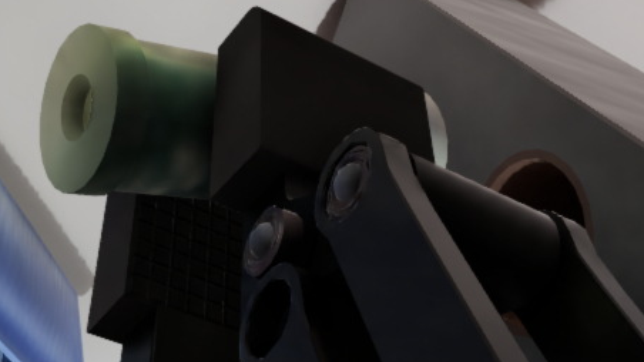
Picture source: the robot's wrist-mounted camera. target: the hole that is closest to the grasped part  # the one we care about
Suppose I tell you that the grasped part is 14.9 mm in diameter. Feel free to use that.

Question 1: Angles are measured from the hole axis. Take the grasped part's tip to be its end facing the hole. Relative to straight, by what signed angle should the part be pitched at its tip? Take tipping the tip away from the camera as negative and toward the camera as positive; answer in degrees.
+10.1°

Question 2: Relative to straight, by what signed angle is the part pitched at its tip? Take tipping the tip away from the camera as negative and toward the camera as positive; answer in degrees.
-10.1°

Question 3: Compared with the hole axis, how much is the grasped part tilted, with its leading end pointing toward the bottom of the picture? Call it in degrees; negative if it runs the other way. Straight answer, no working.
-1.1

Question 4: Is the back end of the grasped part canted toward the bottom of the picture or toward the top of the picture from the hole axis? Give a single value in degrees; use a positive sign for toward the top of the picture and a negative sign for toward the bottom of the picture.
-1.1

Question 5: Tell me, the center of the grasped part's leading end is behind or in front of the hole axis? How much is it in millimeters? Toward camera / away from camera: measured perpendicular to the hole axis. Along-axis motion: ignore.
behind, 9 mm

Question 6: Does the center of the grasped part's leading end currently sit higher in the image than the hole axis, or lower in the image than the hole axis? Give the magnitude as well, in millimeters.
higher, 7 mm

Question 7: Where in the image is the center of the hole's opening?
(526, 241)

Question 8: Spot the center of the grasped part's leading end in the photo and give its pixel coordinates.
(397, 153)

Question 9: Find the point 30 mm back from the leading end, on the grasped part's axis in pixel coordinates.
(159, 119)

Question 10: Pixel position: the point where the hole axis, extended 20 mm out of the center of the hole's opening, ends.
(365, 221)

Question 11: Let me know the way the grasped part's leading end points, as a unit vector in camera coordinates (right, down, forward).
[0.80, 0.15, 0.58]

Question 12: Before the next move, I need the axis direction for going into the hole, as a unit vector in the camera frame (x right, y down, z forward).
[0.89, 0.17, 0.42]

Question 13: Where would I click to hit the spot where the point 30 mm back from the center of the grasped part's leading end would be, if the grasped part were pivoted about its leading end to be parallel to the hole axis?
(137, 111)

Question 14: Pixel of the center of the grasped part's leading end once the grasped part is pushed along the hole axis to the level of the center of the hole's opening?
(483, 167)

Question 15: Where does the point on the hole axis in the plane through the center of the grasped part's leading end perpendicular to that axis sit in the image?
(435, 229)
